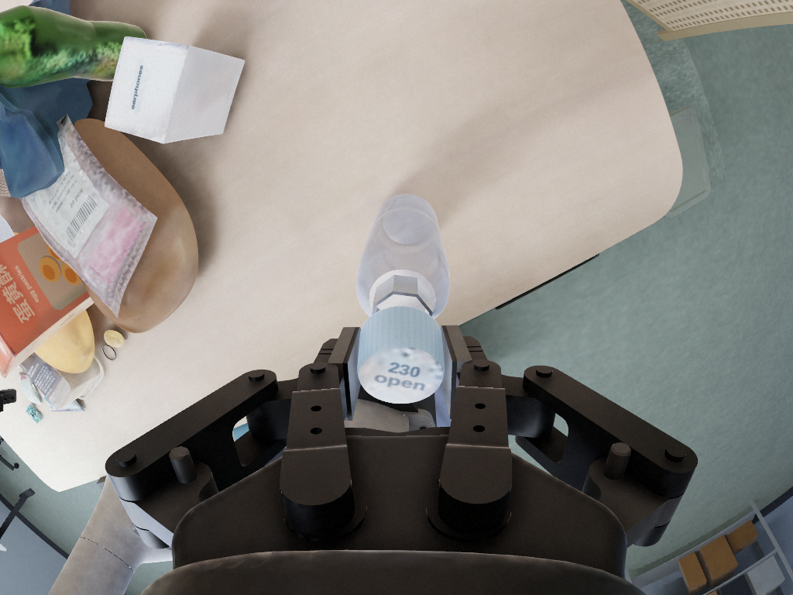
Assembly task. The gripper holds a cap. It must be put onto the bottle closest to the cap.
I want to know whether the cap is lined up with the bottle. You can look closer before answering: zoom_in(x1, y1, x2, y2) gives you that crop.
zoom_in(350, 280, 490, 420)
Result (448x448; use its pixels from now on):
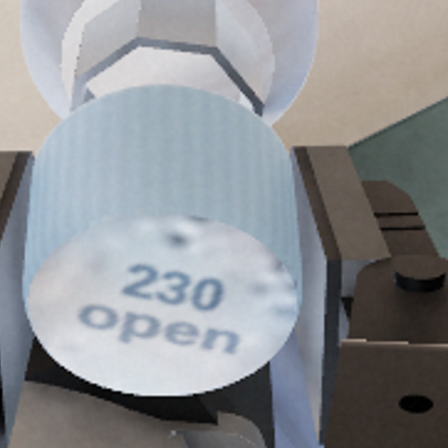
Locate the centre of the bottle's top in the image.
[164, 127]
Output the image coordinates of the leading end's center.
[162, 185]
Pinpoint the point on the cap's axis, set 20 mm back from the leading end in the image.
[162, 298]
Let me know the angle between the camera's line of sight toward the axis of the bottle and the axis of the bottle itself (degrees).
29 degrees
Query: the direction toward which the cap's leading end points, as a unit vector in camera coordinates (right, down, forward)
[0.01, -0.58, 0.81]
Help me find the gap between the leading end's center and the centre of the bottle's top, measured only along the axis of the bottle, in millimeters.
15.4 mm
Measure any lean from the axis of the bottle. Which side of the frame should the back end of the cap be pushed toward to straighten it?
Left
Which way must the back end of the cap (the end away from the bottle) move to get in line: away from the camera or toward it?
Toward it
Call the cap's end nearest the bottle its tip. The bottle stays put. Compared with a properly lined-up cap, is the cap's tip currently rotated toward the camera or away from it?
The tip is rotated 9° toward the camera.
